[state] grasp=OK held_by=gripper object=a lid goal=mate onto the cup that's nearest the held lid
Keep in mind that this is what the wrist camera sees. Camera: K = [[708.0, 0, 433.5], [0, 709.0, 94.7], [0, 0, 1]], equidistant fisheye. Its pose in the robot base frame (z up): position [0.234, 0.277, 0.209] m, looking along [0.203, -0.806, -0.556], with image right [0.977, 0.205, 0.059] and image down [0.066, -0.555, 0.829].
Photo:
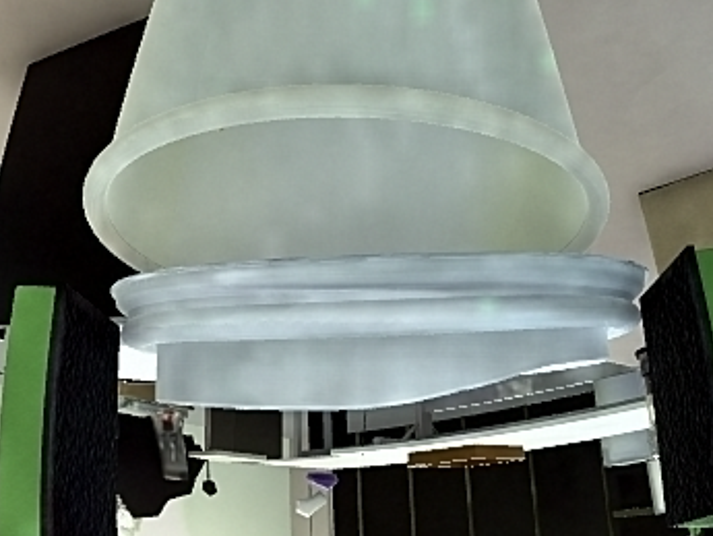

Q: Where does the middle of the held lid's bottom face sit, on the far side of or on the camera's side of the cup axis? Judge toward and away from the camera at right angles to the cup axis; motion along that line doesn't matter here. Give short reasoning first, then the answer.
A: Leading end at (380, 304), cup at (347, 249)
Gap along the axis ≈ 7.6 mm
Pushed straight on, it lands at (379, 264)
Its miss has a component of 15.5 px away from the camera
Scale that way ≈ 2.03 px/mm
Offset = 15.5 / 2.03 = 7.6 mm
Answer: far side
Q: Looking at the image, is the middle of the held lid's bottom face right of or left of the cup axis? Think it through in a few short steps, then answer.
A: Leading end at (380, 304), cup at (347, 249)
Gap along the axis ≈ 7.6 mm
Pushed straight on, it lands at (379, 264)
Its miss has a component of 31.3 px right
Scale that way ≈ 5.71 px/mm
Offset = 31.3 / 5.71 = 5.5 mm
Answer: right
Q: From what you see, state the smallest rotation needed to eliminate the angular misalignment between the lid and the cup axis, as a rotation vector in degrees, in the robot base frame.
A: [-9, -2, 0]
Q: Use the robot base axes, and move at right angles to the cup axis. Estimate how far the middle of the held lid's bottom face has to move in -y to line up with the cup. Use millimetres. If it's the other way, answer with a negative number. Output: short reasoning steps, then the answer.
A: Move right ≈ -5.5 mm, along [0.99, 0.12, 0.00]
Move away from the camera ≈ -7.6 mm, along [0.12, -0.99, 0.00]
y: -5.5 × 0.12 + -7.6 × -0.99 = 6.9 mm
Answer: -6.9
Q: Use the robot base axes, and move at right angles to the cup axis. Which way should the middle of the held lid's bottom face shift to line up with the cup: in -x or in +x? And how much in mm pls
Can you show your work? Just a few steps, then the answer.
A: Move right ≈ -5.5 mm, along [0.99, 0.12, 0.00]
Move away from the camera ≈ -7.6 mm, along [0.12, -0.99, 0.00]
x: -5.5 × 0.99 + -7.6 × 0.12 = -6.4 mm
Answer: -x, 6.4 mm
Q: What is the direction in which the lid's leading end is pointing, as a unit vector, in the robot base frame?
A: [-0.04, 0.16, -0.99]
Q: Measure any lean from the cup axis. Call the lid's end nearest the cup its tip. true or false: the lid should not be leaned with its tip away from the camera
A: false
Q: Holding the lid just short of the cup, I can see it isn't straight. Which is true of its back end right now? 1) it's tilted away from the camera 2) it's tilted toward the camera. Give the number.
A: 1
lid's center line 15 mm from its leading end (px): (384, 388)
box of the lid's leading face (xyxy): [111, 250, 648, 329]
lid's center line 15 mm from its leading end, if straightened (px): (383, 387)
